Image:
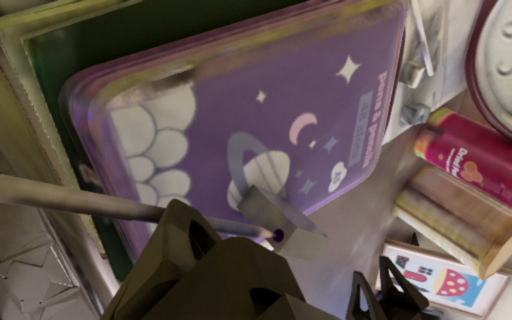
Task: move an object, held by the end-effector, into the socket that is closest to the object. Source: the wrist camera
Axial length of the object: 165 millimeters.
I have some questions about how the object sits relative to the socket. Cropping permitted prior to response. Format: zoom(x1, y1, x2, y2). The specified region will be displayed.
zoom(230, 190, 330, 290)
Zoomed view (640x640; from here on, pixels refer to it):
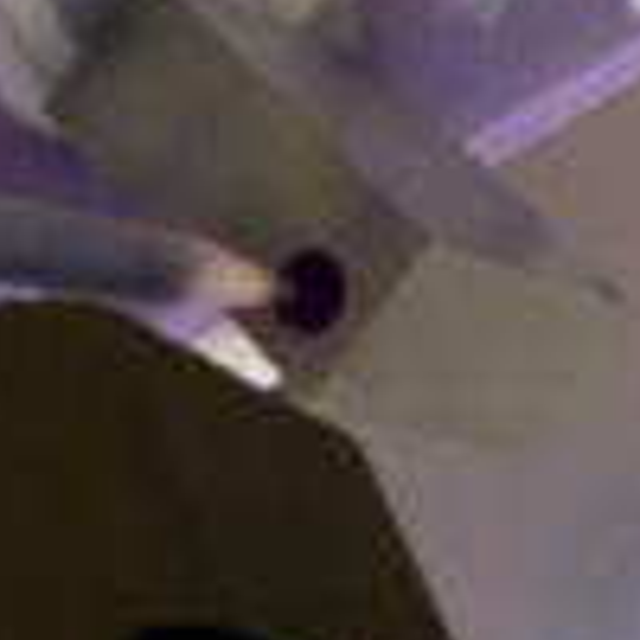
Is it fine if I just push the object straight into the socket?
No. Tilt the object's tail end 3° up in the image and 7° away from the camera, pivoting on its leading end. Then guide it straight in.
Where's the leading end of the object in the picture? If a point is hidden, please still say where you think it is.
[293, 291]
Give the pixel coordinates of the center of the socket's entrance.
[309, 292]
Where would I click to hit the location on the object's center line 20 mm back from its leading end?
[189, 274]
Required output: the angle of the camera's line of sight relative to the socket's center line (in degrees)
36°
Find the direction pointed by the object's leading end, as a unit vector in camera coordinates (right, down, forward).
[0.52, 0.25, 0.82]
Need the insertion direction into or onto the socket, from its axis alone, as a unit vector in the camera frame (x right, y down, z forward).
[0.61, 0.31, 0.73]
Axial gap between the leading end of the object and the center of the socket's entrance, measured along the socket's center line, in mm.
2.9 mm
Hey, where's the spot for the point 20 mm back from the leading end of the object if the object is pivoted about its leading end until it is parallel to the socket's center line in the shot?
[171, 257]
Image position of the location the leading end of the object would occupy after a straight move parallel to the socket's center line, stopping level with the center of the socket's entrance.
[309, 296]
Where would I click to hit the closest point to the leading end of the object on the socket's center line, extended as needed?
[292, 287]
